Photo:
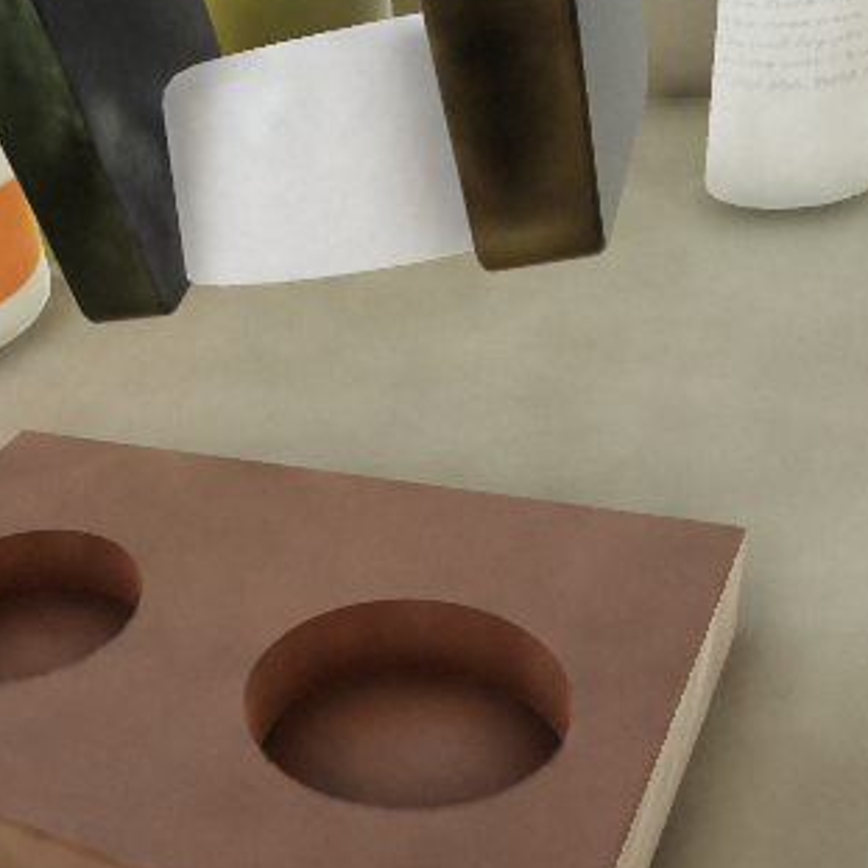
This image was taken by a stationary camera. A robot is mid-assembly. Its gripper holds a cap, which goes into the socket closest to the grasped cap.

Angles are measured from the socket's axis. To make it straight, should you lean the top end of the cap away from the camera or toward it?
toward
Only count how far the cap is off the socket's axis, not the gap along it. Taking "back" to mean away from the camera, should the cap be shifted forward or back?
forward
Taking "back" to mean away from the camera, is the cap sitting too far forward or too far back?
too far back
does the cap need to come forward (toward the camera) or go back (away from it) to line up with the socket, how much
forward, 8.1 mm
